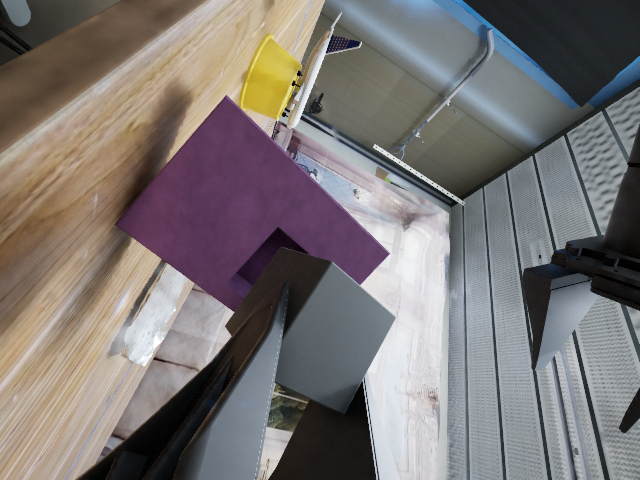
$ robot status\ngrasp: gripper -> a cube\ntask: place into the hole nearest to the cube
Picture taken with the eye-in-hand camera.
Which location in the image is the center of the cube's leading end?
[287, 306]

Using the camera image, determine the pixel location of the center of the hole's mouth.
[281, 280]

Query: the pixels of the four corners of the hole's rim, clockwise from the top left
[277, 226], [334, 275], [284, 329], [225, 284]

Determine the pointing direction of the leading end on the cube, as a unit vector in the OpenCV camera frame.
[-0.53, -0.10, 0.84]

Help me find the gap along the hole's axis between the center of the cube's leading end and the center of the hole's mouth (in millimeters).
33.4 mm

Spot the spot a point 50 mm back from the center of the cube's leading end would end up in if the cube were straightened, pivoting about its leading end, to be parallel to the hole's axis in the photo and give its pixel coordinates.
[290, 359]

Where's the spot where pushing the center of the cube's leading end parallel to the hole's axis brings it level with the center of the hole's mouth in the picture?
[285, 285]

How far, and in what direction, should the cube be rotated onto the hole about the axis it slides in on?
2 degrees clockwise

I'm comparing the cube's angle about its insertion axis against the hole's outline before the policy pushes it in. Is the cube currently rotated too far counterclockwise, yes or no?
Yes.

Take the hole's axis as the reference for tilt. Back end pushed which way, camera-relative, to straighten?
Away from the camera.

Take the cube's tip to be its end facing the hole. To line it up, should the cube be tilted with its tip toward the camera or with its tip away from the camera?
Tilt it 5° with its tip toward the camera.

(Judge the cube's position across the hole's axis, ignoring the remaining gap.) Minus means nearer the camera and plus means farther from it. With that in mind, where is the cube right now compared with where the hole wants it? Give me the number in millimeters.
+4.6 mm

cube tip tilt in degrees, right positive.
-24

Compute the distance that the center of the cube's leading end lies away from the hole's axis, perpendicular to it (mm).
5.3 mm
